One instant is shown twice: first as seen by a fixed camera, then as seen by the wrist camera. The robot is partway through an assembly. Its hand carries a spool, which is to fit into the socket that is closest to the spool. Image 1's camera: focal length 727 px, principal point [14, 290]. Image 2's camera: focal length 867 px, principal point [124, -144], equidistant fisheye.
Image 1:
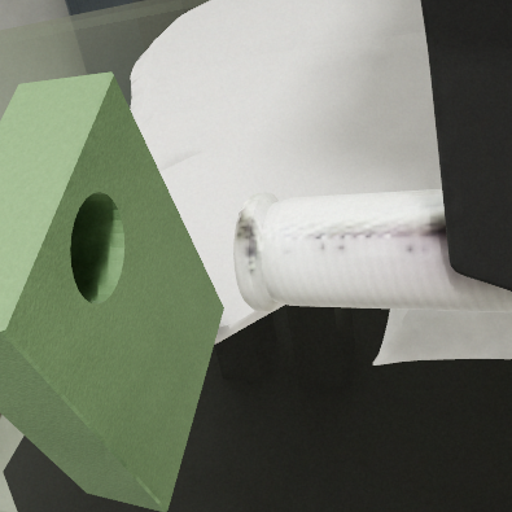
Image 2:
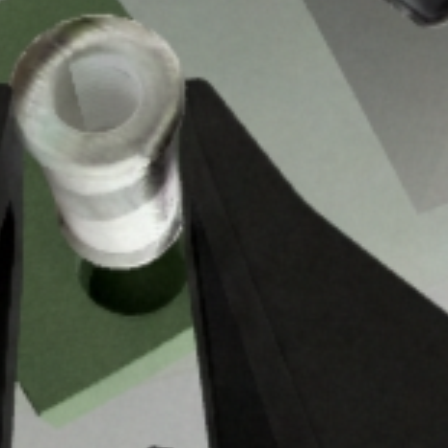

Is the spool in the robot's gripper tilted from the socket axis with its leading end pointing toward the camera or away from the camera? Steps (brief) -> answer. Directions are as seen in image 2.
If it were straight, the spool would be seen about 21° from end-on
It's seen about 17° from end-on
Its tail end leans 21 - 17 = 4° toward the camera, so its leading end points away from the camera
Answer: Away
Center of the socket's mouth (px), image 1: [99, 248]
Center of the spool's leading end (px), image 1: [253, 252]
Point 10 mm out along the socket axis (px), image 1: [142, 249]
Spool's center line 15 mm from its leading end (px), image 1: [340, 250]
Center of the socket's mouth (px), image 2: [133, 261]
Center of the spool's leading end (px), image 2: [121, 209]
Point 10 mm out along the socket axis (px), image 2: [129, 247]
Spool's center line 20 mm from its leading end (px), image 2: [111, 171]
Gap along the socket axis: 32.4 mm
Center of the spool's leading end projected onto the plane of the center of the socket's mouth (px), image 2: [135, 262]
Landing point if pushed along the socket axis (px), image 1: [98, 248]
